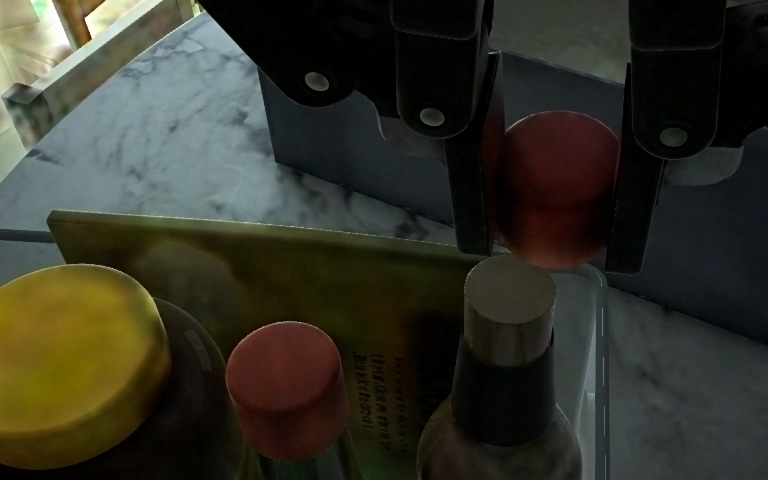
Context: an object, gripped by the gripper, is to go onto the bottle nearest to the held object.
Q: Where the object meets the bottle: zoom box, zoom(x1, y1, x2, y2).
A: zoom(358, 30, 768, 440)
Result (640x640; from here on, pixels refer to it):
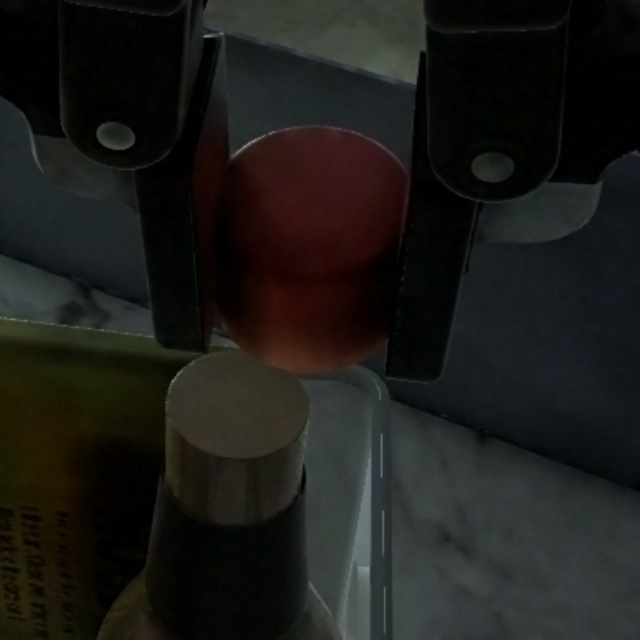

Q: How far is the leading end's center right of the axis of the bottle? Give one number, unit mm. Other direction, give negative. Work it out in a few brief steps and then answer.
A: Leading end at (308, 293), bottle at (237, 402)
Gap along the axis ≈ 28.2 mm
Pushed straight on, it lands at (295, 429)
Its miss has a component of 59.4 px right
Scale that way ≈ 6.87 px/mm
Offset = 59.4 / 6.87 = 8.6 mm
So: +8.6

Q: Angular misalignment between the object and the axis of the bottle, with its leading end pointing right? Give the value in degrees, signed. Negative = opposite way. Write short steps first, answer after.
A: Leading end at (308, 293)
10 mm back along its center line: (312, 247)
If it were straight, that would be at (314, 238)
The difference has a component of 1.7 px left
At about 8.04 px/mm, that's 1.7 / 8.04 = 0.2 mm
Its rear end leans asin(0.2 / 10) = 1° that way, so its leading end points right
So: +1

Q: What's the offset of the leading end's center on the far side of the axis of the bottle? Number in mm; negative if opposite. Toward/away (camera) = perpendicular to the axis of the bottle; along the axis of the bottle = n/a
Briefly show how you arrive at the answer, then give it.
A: Leading end at (308, 293), bottle at (237, 402)
Gap along the axis ≈ 28.2 mm
Pushed straight on, it lands at (295, 429)
Its miss has a component of 21.8 px towards the camera
Scale that way ≈ 5.21 px/mm
Offset = 21.8 / 5.21 = 4.2 mm
So: -4.2

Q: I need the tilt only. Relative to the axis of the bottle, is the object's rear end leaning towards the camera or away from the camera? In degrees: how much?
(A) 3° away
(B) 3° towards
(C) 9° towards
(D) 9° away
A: C
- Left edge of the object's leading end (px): (212, 287)
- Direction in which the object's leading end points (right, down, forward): [0.11, 0.57, 0.82]
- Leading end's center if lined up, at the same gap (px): (245, 266)
